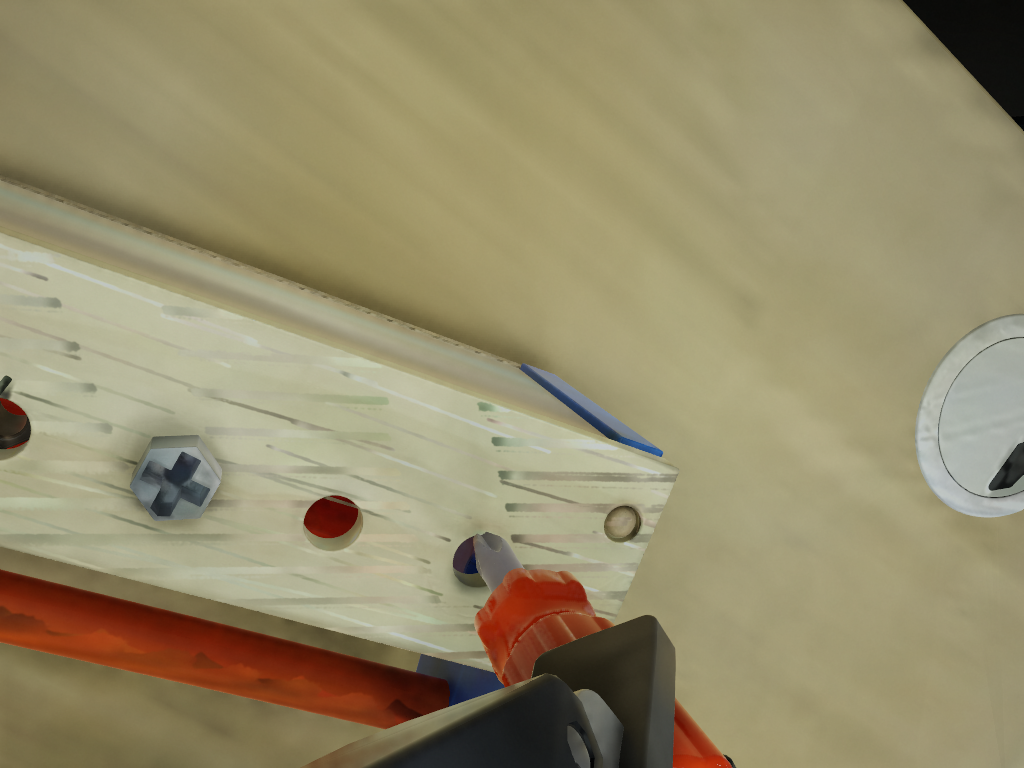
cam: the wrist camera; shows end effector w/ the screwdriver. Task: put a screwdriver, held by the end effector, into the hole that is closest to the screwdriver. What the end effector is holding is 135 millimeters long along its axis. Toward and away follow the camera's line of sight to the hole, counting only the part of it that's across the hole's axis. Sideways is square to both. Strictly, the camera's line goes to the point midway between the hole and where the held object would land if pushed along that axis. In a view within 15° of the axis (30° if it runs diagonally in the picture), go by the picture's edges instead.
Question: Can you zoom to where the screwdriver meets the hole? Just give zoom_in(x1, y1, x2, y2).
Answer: zoom_in(370, 460, 550, 640)
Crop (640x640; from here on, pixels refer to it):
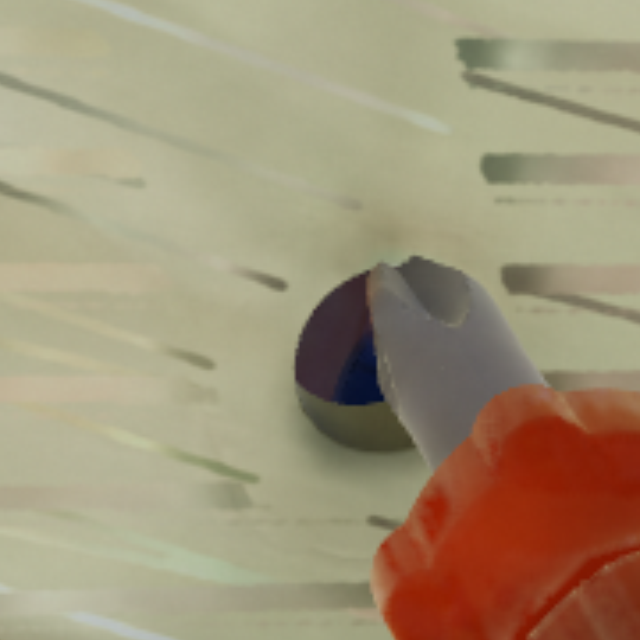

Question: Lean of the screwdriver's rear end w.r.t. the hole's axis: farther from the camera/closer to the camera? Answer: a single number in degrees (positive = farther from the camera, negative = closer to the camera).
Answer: -4

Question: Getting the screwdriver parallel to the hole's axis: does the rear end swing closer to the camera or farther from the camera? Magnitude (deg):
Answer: 4° farther

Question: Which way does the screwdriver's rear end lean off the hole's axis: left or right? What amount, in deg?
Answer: 0°

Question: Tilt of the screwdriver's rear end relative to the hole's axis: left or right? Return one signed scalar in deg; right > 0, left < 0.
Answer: 0

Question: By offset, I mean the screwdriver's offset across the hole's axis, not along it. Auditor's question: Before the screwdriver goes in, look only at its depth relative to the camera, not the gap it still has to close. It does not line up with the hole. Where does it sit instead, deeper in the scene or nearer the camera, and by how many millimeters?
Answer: Nearer the camera, 6.2 mm

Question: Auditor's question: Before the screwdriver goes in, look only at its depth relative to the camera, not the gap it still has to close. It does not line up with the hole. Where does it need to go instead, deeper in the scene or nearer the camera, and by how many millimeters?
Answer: Deeper in the scene, 6.2 mm

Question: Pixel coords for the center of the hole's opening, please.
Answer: (391, 360)

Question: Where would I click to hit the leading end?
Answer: (398, 285)

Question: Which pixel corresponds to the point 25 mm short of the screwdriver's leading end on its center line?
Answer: (472, 401)

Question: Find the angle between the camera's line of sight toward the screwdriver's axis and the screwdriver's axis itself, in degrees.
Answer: 21

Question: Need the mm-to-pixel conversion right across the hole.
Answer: 13.6

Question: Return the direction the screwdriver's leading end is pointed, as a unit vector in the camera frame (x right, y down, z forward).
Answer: [-0.22, -0.16, 0.96]

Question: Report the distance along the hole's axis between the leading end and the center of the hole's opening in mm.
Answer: 2.8 mm

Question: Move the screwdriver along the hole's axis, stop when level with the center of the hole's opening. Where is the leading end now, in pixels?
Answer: (390, 271)

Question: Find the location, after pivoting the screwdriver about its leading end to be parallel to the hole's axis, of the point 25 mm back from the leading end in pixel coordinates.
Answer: (487, 424)
